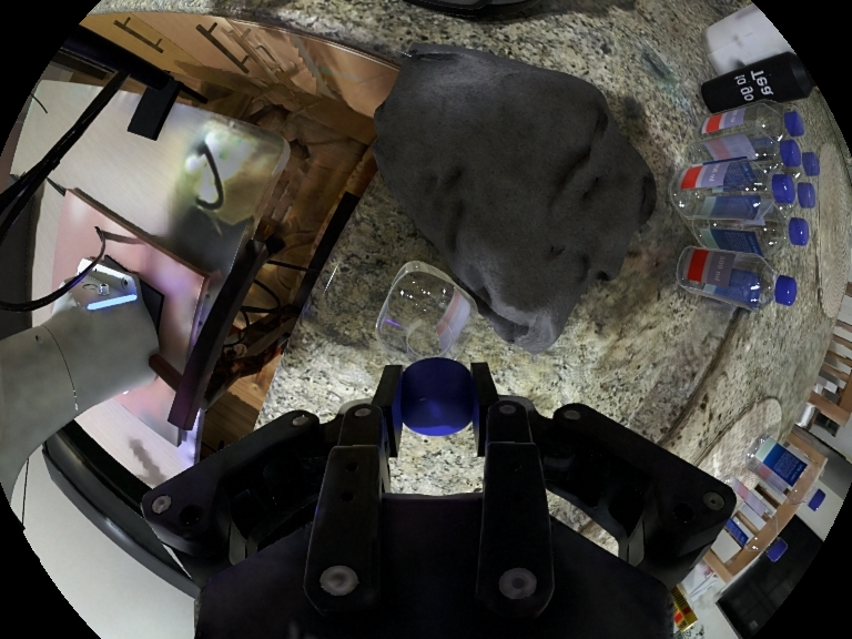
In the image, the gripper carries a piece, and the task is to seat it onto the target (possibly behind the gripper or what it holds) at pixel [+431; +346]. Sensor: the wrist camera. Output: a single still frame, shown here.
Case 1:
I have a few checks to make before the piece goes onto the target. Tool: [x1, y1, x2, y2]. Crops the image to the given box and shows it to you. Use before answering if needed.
[350, 300, 510, 460]
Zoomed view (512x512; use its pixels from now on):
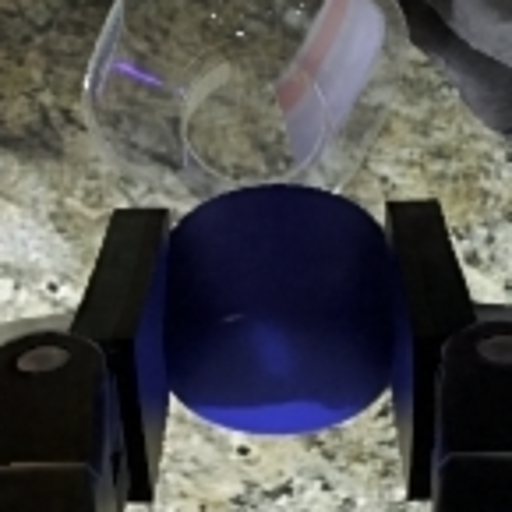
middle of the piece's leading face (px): (276, 264)
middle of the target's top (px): (260, 150)
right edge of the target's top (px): (338, 136)
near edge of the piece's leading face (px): (257, 183)
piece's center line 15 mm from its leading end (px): (279, 352)
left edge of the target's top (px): (182, 163)
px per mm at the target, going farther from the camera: 5.8
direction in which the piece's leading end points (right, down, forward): [0.00, -0.60, 0.80]
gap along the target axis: 30 mm
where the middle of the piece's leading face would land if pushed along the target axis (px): (263, 185)
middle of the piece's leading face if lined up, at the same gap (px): (273, 222)
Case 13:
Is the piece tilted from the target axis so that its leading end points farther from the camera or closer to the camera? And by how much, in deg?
22° closer
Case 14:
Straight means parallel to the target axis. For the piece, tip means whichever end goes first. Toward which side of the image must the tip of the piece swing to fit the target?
Left
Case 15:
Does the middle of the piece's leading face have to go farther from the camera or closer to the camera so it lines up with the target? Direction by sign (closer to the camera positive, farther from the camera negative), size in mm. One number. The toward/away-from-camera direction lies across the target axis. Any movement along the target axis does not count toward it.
6
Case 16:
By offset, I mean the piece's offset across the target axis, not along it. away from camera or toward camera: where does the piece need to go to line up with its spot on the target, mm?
toward camera, 6 mm
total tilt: 23°
